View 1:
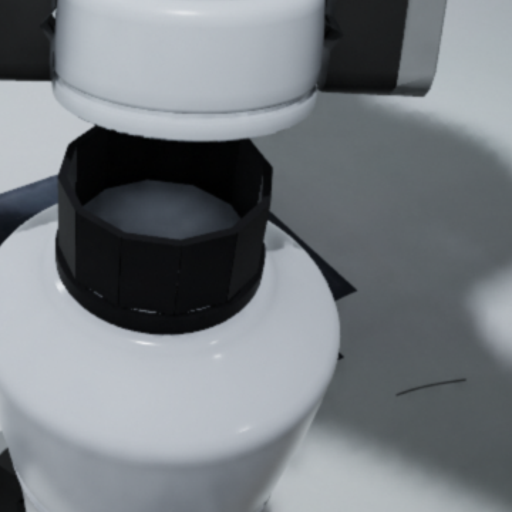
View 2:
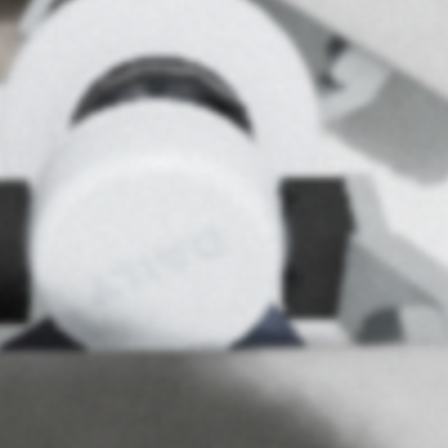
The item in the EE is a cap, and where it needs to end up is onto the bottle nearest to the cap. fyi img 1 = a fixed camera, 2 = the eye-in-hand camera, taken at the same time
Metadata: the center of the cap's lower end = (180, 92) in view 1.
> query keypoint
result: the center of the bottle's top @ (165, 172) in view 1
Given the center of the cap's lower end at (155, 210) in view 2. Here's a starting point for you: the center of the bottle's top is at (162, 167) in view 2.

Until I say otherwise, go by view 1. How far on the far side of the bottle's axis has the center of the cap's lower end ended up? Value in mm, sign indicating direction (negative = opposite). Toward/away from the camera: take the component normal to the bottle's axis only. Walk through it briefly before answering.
View 1: leading end at (180, 92), bottle at (165, 172)
View 2: leading end at (155, 210), bottle at (162, 167)
Let g be the gap along the axis, d the offset away from view 1's camera, and s the offset to the right in view 1
s ≈ 1.3 mm
In view 1 it looks 12.5 mm out along the axis: 0.78 g + 0.62 d = 12.5
In view 2 it looks 6.9 mm out along the axis: 0.21 g + 0.97 d - 0.14 s = 6.9
Solving: g = 12.3 mm, d = 4.6 mm
Final answer: 4.6
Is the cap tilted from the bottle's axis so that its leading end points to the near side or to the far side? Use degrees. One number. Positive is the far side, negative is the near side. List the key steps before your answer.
Leading end at (180, 92)
10 mm back along its center line: (186, 29)
If it were straight, that would be at (186, 36)
The difference has a component of 8.2 px to the far side
At about 3.42 px/mm, that's 8.2 / 3.42 = 2.4 mm
Its back end leans asin(2.4 / 10) = 14° that way, so its leading end points to the near side
Final answer: -14
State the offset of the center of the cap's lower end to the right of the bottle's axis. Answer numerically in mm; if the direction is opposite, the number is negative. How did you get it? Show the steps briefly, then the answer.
Leading end at (180, 92), bottle at (165, 172)
Gap along the axis ≈ 12.4 mm
Pushed straight on, it lands at (174, 155)
Its miss has a component of 8.2 px right
Scale that way ≈ 6.22 px/mm
Offset = 8.2 / 6.22 = 1.3 mm
Final answer: 1.3
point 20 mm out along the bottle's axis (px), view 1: (174, 65)
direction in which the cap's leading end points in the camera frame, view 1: [0.00, 0.89, 0.46]
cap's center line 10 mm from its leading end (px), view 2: (156, 241)
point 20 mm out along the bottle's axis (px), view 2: (165, 195)
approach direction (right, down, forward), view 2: [-0.07, -0.19, 0.98]
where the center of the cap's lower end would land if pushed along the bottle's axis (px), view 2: (153, 193)
